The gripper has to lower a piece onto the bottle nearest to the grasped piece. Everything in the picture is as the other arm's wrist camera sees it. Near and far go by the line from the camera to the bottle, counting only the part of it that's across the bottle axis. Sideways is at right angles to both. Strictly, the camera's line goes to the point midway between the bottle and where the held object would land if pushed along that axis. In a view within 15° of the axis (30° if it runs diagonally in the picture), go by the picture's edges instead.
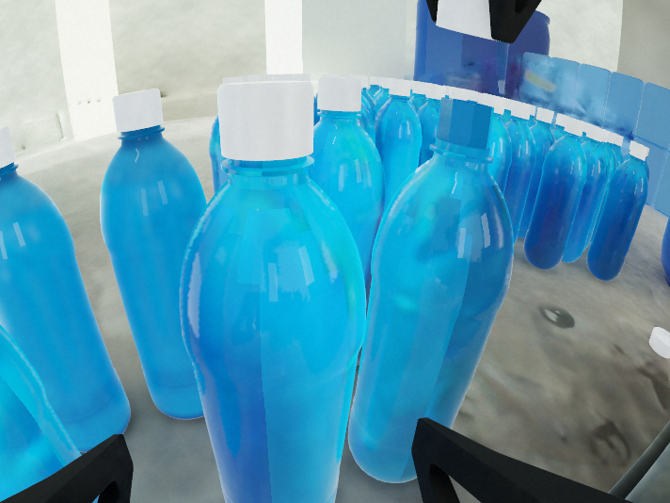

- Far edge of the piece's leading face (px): (471, 30)
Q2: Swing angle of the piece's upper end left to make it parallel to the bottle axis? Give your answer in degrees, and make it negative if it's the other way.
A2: 4
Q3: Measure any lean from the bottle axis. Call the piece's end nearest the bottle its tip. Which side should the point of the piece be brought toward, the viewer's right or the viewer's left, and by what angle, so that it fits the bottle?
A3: The viewer's right, 4°
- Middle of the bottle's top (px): (468, 101)
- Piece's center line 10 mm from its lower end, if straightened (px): (471, 12)
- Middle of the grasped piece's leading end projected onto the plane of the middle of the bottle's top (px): (464, 101)
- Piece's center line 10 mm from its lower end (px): (472, 12)
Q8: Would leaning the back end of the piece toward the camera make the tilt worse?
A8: Yes
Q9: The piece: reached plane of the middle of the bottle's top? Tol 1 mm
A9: No
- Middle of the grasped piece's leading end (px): (470, 32)
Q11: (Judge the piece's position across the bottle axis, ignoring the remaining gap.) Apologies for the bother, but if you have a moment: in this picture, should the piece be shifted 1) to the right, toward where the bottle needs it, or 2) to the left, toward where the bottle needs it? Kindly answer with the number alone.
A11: 1
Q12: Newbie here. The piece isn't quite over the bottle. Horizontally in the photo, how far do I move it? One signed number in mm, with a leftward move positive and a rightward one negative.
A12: -1.9 mm
